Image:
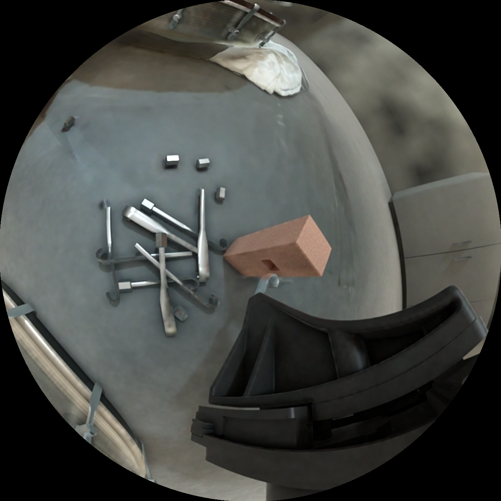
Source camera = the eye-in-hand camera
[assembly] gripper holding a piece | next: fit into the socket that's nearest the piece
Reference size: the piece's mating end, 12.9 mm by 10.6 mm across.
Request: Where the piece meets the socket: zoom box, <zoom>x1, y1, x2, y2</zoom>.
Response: <zoom>220, 230, 320, 330</zoom>
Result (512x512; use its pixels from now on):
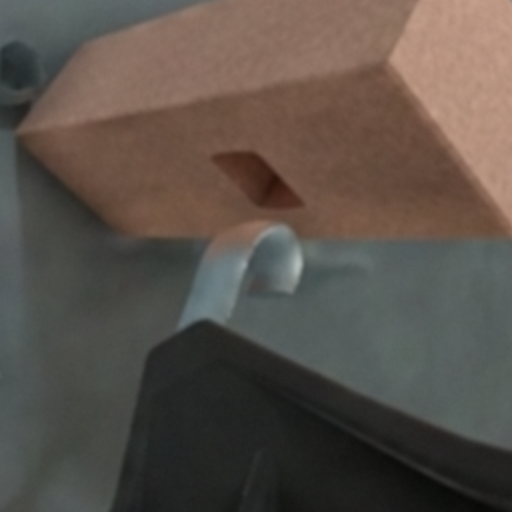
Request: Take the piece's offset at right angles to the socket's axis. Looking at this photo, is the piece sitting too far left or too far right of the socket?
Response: It's sitting too far right.
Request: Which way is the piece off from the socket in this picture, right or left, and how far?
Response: Right, 5.2 mm
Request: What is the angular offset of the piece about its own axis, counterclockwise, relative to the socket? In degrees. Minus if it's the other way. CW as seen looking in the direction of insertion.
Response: 1.2
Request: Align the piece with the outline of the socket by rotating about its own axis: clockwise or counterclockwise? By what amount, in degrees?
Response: clockwise, 1.2 deg
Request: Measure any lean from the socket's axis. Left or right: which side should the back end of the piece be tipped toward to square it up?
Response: Left
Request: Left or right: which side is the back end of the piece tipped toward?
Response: Right
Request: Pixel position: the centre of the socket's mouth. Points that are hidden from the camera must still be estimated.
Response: (257, 181)
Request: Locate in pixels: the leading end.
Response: (268, 226)
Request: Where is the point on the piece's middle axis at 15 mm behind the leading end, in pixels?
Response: (236, 310)
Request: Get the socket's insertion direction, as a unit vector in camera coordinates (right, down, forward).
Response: [0.51, -0.74, 0.45]
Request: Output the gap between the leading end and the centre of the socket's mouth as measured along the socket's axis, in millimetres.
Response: 6.2 mm
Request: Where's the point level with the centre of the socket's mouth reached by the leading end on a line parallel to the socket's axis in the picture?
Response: (285, 195)
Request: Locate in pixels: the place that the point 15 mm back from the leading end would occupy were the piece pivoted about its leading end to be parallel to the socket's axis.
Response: (223, 304)
